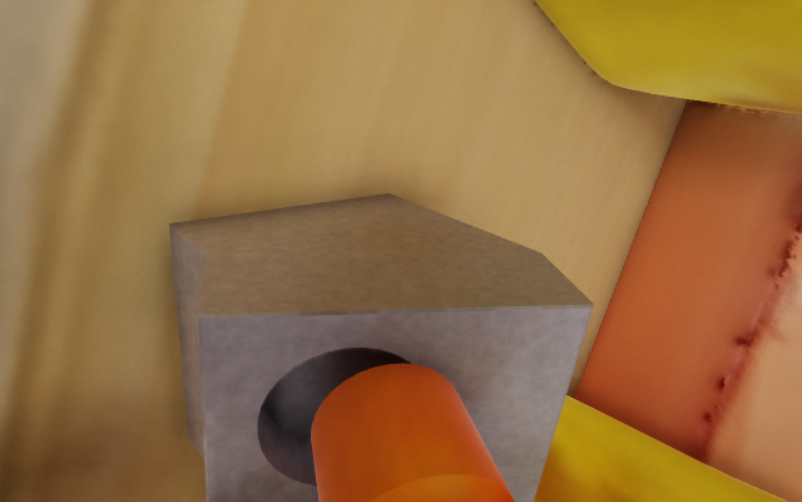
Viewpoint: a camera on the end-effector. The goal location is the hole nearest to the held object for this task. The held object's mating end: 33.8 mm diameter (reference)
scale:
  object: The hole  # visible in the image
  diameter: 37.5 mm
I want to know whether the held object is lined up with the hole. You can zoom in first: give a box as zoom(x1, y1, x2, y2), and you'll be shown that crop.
zoom(180, 92, 590, 502)
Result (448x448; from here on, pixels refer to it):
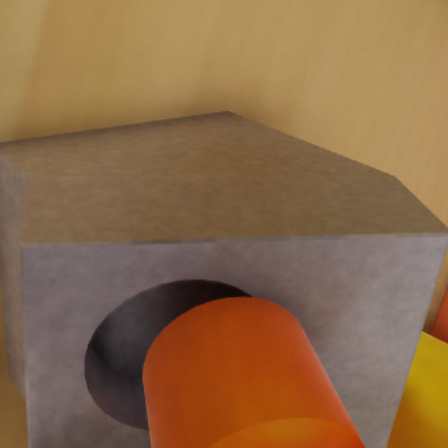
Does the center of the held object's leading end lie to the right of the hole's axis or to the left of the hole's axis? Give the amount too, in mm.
Right, 8.1 mm
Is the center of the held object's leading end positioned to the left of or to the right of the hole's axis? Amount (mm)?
Right, 8.1 mm
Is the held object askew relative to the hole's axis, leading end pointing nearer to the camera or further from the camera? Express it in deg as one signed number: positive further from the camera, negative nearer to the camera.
0
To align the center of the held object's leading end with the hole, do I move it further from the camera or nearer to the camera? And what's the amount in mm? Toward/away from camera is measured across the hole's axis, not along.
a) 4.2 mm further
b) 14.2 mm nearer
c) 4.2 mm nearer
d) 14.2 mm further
c
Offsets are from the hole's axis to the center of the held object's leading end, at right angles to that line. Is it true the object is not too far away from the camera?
No
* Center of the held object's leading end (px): (227, 364)
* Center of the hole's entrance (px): (182, 360)
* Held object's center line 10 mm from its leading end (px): (238, 403)
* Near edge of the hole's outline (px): (161, 284)
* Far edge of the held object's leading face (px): (240, 421)
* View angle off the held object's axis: 45°
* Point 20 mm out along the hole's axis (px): (201, 446)
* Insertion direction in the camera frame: [-0.23, -0.44, 0.87]
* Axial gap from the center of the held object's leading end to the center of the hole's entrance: 0.3 mm
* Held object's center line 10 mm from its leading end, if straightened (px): (238, 403)
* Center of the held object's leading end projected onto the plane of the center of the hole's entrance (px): (226, 363)
